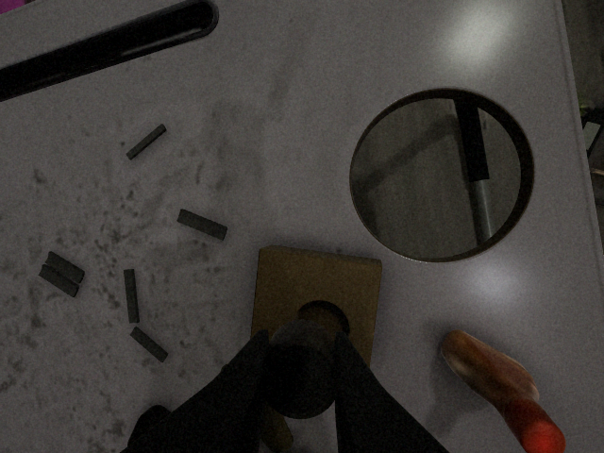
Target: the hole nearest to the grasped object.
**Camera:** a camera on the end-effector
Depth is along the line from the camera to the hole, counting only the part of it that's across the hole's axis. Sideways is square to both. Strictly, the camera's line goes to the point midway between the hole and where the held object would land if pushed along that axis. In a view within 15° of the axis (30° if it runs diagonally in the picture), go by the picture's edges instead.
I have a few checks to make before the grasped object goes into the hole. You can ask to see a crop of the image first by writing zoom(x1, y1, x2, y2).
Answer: zoom(250, 260, 430, 440)
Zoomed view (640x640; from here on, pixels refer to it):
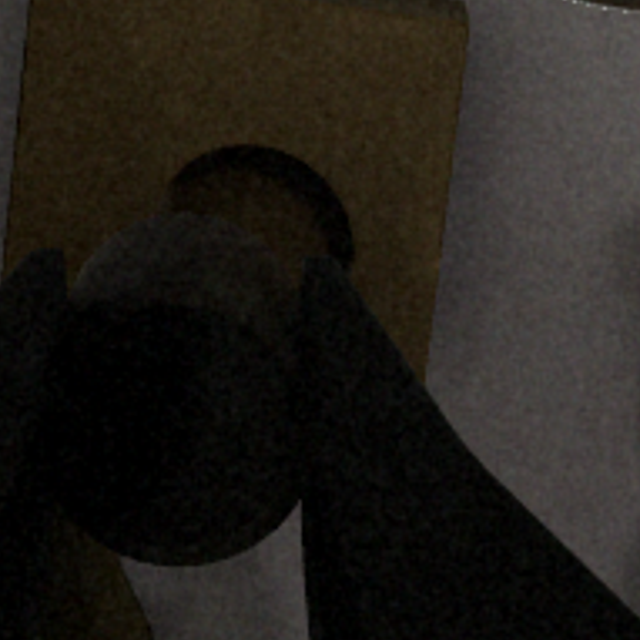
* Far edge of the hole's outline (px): (210,334)
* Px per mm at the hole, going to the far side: 7.5

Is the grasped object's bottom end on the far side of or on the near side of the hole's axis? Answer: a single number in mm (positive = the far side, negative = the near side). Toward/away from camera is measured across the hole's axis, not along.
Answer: -2.0

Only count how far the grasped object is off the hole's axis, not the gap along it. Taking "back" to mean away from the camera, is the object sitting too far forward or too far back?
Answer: too far forward
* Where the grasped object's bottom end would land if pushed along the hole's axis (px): (237,222)
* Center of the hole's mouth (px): (250,245)

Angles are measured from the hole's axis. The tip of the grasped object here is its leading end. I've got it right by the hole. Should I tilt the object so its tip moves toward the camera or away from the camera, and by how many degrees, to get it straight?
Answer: Tip toward the camera, 5°

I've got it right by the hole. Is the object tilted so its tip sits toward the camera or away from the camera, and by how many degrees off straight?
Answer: Tip away from the camera, 5°
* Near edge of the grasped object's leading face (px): (232,221)
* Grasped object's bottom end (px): (184,329)
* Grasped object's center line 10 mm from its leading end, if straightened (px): (162,376)

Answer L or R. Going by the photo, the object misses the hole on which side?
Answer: L

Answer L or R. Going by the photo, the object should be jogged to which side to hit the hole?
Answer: R
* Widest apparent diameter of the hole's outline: 210 px
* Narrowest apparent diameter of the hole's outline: 193 px
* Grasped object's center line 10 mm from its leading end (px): (180,376)
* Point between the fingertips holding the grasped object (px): (182,303)
